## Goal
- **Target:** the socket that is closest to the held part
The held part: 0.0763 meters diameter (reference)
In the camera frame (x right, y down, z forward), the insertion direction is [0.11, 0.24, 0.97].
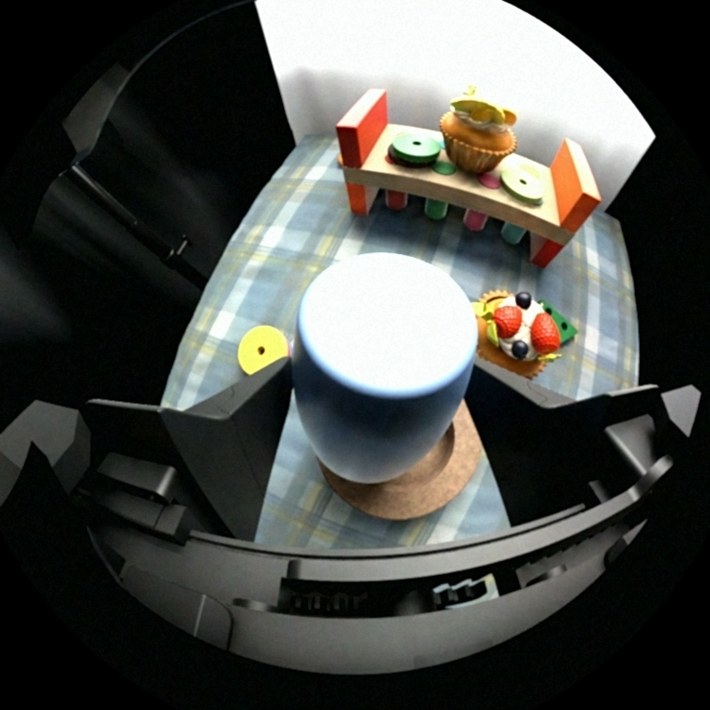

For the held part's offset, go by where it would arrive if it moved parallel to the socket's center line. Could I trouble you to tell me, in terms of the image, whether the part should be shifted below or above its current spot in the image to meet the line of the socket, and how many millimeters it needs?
Below, 11.9 mm
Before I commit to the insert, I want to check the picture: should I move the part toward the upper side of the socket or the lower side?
Move it toward the lower side in the picture.
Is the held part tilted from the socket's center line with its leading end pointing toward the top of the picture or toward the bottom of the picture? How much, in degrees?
down, 17°
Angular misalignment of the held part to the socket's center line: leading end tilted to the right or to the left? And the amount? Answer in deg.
left, 6°
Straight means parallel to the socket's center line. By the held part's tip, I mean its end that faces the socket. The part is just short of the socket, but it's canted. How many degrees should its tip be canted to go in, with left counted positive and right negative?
-6°
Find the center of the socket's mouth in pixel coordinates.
[400, 438]
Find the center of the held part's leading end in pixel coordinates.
[369, 421]
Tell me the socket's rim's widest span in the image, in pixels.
111 px
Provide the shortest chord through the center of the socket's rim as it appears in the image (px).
108 px
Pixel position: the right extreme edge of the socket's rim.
[455, 435]
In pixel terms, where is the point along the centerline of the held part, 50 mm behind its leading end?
[376, 389]
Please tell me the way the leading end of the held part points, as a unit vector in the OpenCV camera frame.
[-0.01, 0.51, 0.86]
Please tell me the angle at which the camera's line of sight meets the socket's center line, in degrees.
5°
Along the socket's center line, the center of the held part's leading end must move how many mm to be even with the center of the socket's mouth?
Unclear from nearly end-on: probably 14 to 34 mm. A side view would help.
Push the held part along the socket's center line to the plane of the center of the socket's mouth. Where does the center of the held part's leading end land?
[371, 421]
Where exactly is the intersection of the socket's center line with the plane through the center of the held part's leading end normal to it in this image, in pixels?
[402, 440]
